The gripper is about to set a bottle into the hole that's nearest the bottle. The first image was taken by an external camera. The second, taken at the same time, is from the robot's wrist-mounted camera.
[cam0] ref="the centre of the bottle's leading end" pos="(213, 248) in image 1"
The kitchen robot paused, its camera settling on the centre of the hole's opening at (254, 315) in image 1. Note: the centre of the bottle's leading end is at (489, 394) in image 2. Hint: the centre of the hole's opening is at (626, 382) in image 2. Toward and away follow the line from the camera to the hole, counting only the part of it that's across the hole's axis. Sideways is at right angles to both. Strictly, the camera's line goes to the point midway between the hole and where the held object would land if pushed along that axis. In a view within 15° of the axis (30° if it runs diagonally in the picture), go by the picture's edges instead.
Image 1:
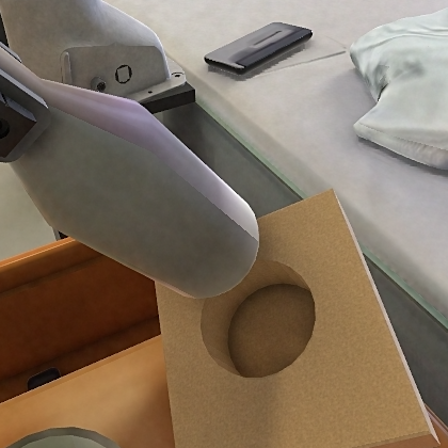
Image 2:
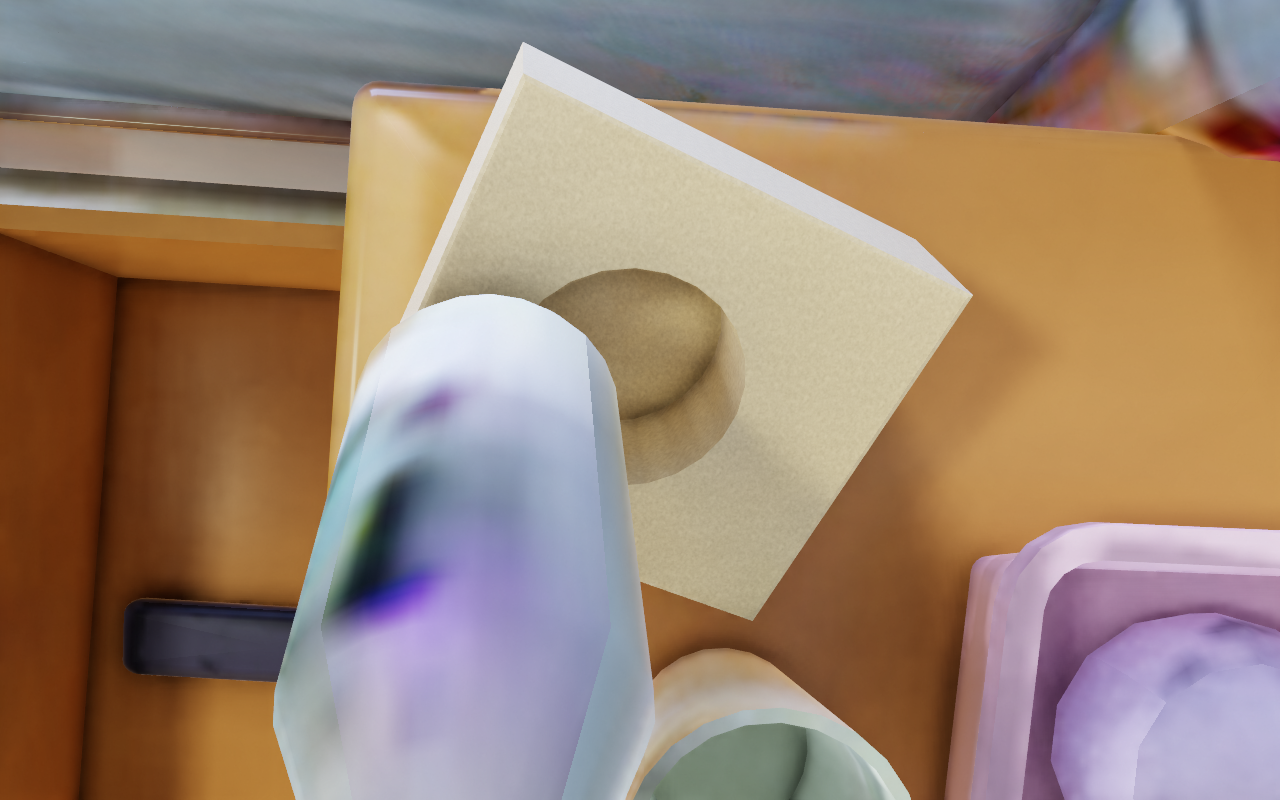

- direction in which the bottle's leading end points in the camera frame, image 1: [0.55, 0.39, 0.74]
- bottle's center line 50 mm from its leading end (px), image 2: (480, 539)
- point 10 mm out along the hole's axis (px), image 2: (629, 401)
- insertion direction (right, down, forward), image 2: [-0.10, -0.46, 0.88]
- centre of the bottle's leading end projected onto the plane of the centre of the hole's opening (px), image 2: (492, 356)
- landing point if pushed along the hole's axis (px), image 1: (229, 263)
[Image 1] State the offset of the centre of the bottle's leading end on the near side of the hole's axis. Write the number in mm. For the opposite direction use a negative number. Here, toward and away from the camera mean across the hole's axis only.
-31.8
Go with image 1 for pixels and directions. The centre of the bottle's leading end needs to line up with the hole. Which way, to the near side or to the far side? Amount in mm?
near side, 31.8 mm
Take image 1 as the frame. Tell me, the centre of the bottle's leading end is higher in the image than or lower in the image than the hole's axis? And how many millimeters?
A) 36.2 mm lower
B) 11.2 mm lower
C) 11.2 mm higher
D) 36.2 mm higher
C
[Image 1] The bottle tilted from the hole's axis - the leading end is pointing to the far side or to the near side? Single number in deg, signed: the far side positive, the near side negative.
-1.2
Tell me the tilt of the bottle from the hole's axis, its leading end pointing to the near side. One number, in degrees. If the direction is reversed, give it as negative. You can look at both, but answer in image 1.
1.2
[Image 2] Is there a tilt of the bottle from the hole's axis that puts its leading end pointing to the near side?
yes
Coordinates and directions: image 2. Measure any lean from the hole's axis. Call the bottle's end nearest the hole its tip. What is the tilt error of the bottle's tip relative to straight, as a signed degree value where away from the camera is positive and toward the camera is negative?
-5.1°
